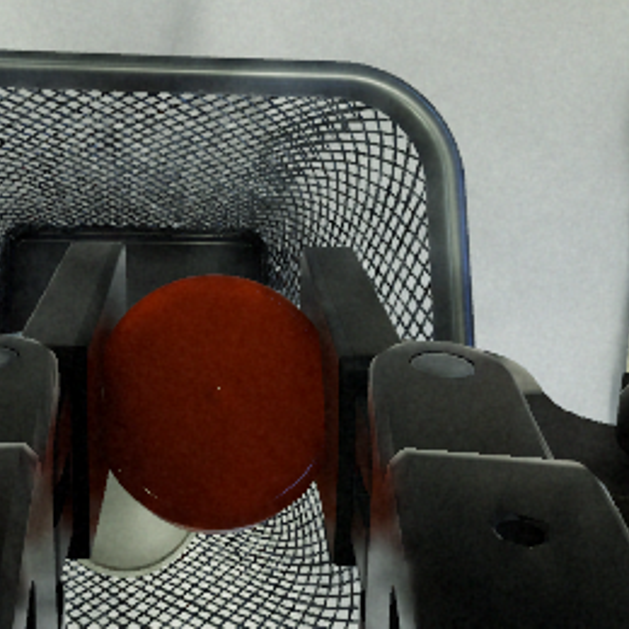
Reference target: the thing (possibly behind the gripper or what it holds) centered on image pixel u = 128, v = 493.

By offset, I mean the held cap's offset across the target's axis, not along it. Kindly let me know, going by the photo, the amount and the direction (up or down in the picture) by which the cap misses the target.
Up, 11.9 mm
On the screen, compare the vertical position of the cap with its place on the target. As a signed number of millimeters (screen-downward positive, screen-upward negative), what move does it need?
+11.9 mm
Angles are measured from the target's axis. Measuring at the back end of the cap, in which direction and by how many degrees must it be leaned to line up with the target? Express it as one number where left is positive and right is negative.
-5°
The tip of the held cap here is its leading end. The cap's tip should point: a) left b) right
a
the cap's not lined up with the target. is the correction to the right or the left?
to the left
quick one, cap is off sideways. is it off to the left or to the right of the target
to the right
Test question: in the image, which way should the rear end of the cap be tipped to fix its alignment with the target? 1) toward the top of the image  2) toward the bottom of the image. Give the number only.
2
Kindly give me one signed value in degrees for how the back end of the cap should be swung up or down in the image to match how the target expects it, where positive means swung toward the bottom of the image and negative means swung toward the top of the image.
+12°
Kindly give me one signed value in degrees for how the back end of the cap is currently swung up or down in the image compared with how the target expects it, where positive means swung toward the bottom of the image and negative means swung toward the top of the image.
-12°
